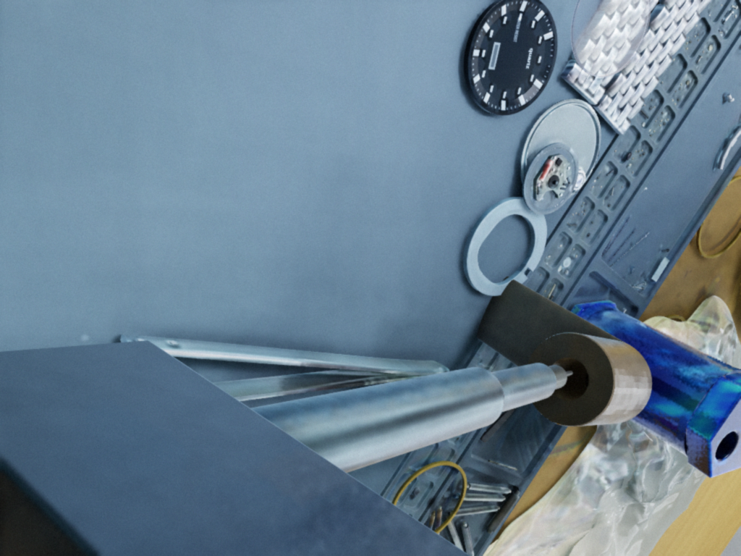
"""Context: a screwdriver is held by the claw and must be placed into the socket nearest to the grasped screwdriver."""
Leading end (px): (570,372)
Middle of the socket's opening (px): (567,378)
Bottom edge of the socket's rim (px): (567,400)
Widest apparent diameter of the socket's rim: 43 px
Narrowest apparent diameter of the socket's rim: 40 px
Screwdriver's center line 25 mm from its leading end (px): (526,384)
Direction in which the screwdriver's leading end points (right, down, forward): [0.59, 0.01, 0.81]
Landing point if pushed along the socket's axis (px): (582,373)
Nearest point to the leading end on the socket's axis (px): (555,378)
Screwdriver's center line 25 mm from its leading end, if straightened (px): (523,369)

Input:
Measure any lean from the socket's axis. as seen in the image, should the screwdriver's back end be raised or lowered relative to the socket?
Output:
it should be raised.

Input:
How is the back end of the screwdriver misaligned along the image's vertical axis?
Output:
Tilted down

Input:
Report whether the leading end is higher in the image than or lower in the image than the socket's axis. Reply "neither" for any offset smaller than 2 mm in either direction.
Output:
neither

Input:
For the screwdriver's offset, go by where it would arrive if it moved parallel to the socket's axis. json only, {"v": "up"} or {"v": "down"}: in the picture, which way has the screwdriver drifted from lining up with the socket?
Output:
{"v": "up"}

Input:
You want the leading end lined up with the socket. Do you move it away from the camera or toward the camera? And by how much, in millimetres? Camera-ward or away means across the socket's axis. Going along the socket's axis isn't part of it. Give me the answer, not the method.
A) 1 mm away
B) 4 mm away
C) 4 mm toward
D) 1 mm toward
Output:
B

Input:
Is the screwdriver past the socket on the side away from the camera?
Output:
No

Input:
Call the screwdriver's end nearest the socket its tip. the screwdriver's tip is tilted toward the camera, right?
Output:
no

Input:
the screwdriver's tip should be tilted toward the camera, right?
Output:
yes
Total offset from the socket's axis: 4 mm
